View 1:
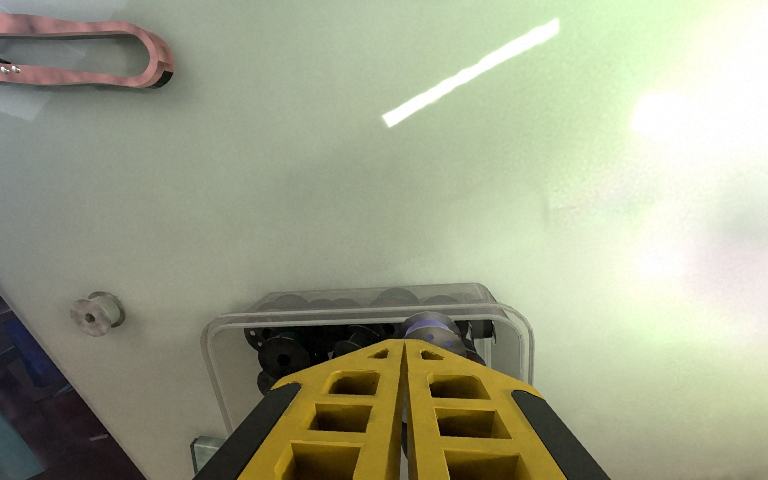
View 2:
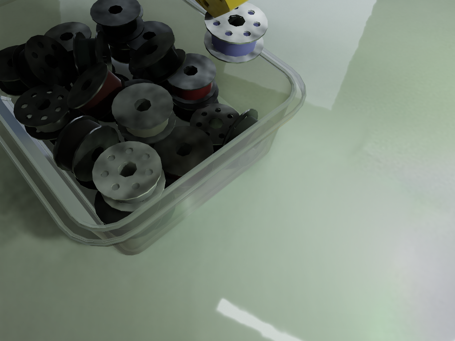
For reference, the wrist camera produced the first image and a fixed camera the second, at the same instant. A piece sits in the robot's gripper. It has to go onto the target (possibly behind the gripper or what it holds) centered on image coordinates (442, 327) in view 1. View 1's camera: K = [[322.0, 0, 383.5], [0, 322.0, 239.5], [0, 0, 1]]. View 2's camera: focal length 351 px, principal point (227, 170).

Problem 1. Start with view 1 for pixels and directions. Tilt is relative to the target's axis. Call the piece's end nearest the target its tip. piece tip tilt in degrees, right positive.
-4
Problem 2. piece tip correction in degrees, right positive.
4
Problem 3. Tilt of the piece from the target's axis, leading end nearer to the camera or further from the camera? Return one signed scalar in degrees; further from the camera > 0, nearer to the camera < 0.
1
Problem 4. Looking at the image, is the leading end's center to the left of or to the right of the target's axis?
left
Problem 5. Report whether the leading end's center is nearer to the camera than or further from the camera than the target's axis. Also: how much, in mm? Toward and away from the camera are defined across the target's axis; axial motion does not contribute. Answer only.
nearer, 14 mm
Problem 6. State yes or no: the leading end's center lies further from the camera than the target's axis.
no
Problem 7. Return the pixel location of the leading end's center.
(428, 340)
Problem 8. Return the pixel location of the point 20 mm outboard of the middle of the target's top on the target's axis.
(446, 358)
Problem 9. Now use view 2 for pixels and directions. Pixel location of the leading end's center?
(233, 41)
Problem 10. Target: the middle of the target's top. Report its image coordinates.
(216, 122)
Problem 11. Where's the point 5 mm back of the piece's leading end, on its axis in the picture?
(235, 30)
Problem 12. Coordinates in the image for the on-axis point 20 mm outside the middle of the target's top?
(215, 86)
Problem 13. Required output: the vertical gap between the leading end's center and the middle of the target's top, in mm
28 mm
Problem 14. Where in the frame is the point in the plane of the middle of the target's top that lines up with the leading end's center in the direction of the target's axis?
(231, 98)
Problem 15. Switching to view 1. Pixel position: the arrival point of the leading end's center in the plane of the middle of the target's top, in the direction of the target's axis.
(427, 298)
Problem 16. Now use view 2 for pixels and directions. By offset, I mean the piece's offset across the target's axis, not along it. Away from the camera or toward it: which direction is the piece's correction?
Toward the camera.
